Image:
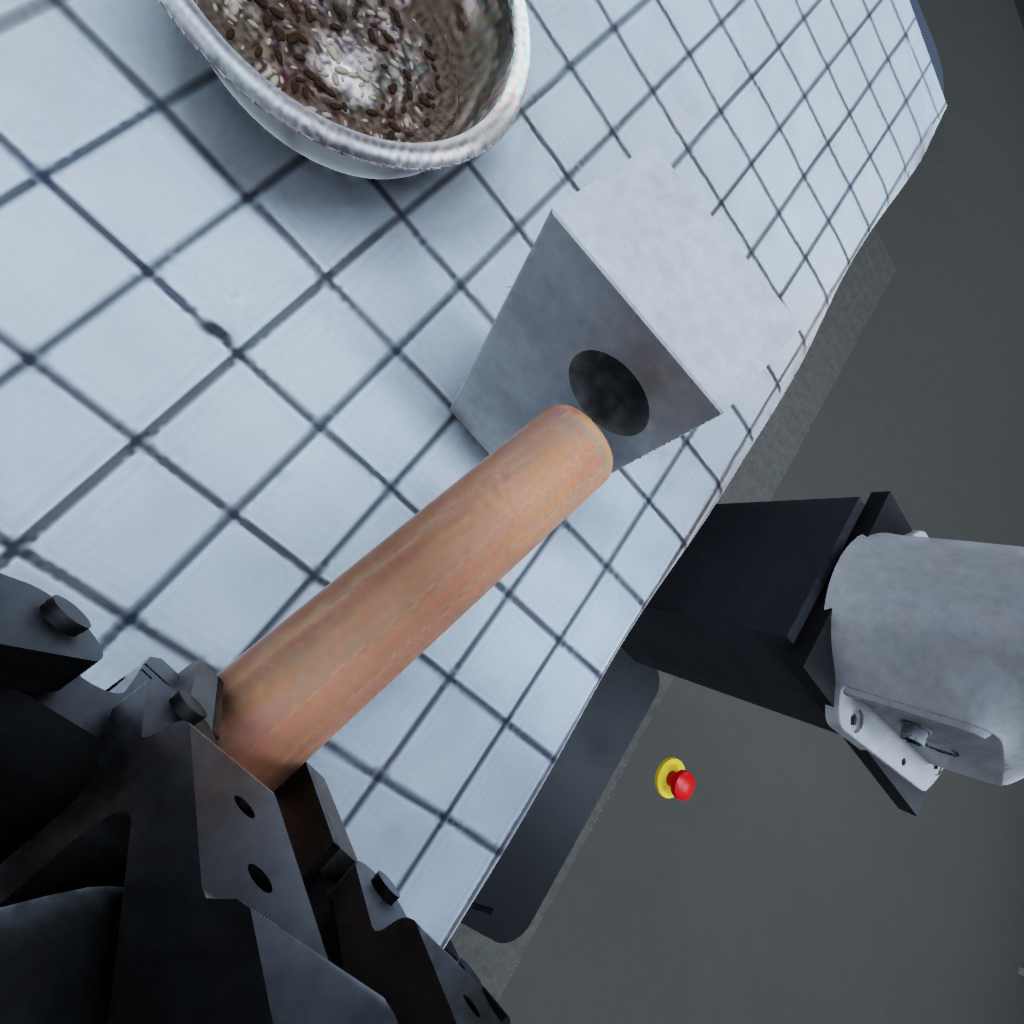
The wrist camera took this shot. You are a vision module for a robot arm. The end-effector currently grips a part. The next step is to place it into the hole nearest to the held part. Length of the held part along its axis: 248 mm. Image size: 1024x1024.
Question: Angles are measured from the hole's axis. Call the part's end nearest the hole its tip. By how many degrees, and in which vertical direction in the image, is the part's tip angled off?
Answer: 2° down
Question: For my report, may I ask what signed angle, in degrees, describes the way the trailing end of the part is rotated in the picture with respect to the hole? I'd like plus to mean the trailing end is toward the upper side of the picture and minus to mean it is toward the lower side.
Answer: +2°
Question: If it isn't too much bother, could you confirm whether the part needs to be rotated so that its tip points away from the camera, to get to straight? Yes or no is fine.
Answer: Yes
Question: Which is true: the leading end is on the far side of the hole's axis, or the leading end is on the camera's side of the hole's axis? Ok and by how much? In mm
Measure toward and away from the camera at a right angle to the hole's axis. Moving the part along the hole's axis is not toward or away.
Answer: 2 mm to the far side
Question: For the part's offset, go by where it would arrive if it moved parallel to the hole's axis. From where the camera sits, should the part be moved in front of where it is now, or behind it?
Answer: in front
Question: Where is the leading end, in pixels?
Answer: (582, 438)
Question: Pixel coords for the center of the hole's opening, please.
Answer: (607, 395)
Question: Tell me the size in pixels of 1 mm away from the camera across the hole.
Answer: 2.2
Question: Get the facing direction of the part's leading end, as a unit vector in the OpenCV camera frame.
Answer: [0.71, -0.62, 0.34]
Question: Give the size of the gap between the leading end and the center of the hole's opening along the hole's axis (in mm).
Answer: 15
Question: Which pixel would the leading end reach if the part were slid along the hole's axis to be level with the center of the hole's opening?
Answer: (613, 409)
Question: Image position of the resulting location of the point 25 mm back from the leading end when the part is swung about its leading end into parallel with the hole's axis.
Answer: (526, 491)
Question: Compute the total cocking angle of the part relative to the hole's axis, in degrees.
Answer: 3
